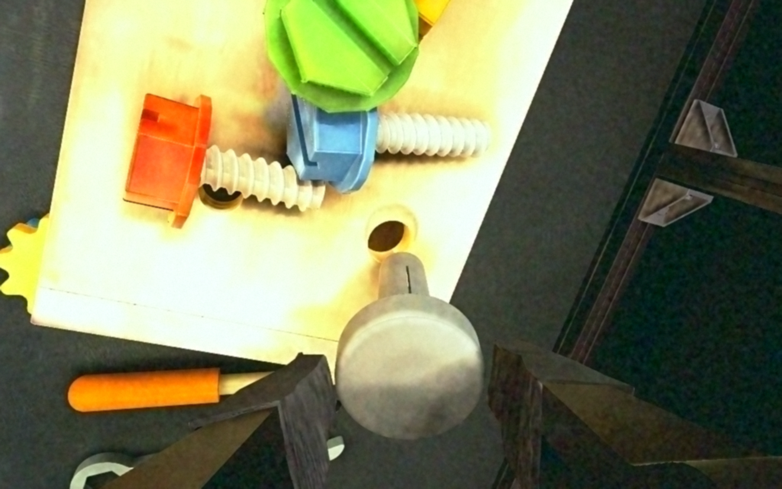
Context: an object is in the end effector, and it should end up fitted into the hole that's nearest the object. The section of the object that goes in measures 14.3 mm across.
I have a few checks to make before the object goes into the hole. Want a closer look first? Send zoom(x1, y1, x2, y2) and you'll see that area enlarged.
zoom(300, 200, 500, 400)
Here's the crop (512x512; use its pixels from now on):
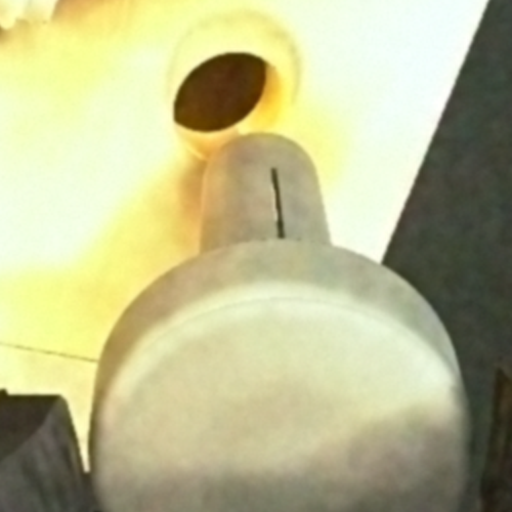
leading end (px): (260,183)
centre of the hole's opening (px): (231,109)
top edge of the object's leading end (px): (261,130)
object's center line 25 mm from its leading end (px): (268,286)
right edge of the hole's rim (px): (289,104)
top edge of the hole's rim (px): (231,52)
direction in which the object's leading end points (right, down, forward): [-0.01, -0.38, 0.93]
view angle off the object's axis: 25°
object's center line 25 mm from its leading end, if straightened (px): (323,279)
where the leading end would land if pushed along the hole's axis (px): (235,145)
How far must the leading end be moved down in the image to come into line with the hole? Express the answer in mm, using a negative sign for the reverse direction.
-5.1
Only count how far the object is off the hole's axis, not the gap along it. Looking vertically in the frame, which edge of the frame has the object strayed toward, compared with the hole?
The bottom edge
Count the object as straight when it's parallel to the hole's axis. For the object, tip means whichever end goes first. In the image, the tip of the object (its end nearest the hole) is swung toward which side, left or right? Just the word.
right
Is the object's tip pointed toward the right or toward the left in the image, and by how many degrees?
Toward the right, 13°
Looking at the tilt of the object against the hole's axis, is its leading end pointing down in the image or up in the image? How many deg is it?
1° up
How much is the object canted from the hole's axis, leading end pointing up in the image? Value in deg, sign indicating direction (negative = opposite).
1
